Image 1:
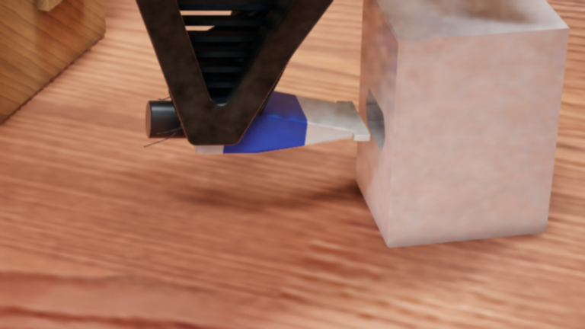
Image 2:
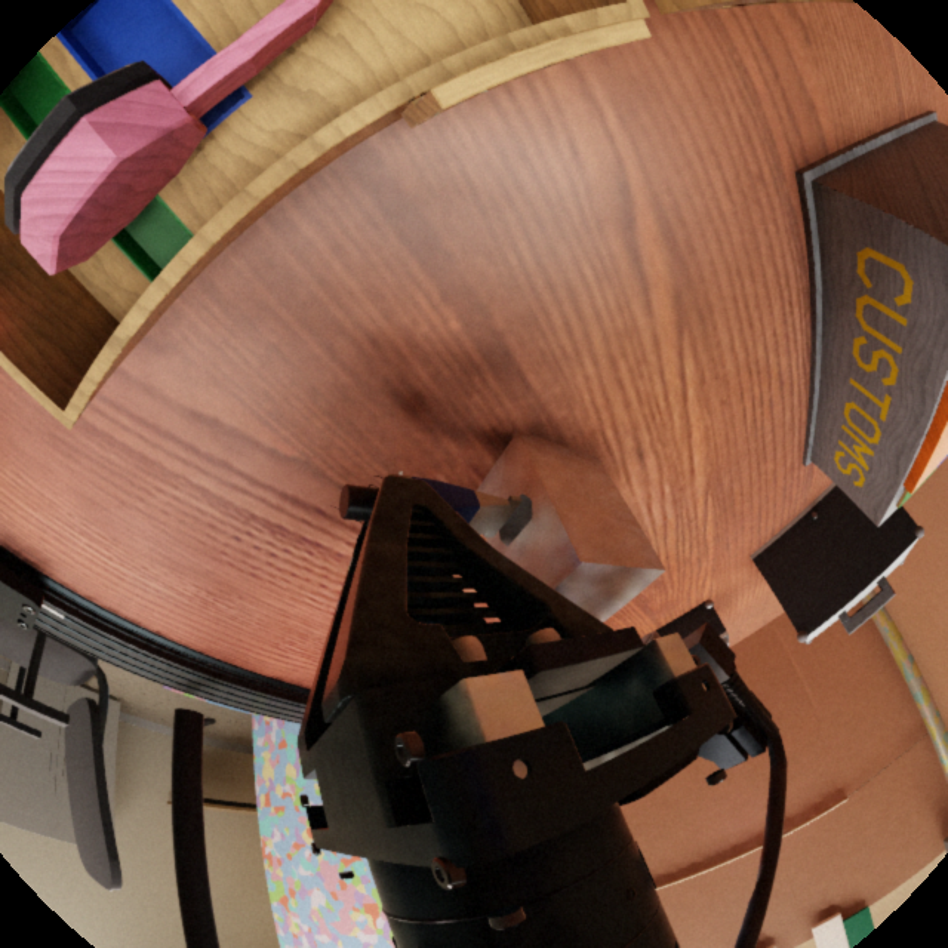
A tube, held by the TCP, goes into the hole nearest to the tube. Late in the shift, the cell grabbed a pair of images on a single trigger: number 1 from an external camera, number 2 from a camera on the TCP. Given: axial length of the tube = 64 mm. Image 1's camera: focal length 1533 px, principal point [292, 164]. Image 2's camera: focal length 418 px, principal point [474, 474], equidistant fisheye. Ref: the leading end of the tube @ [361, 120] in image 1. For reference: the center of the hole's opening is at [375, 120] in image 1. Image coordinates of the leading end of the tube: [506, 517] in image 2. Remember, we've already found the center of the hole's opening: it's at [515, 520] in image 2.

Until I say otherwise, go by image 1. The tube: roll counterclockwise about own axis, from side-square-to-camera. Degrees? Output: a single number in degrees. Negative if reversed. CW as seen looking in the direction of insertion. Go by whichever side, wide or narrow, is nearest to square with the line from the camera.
-27
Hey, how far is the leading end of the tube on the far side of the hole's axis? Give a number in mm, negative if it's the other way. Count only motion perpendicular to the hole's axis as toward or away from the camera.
0.4
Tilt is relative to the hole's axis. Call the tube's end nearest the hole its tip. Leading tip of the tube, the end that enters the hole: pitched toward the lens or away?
Away
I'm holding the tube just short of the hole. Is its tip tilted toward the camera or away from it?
Away from the camera.
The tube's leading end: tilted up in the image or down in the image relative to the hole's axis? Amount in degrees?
Down, 5°
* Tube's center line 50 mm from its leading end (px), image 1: [195, 119]
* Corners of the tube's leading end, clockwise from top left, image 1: [352, 100], [371, 134], [369, 141], [351, 107]
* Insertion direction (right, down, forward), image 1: [0.98, -0.09, 0.18]
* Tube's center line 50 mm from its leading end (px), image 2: [385, 506]
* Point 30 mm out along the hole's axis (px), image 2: [447, 507]
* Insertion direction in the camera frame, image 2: [0.85, 0.21, 0.48]
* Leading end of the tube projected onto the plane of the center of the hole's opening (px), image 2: [515, 519]
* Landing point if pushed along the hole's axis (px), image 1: [374, 119]
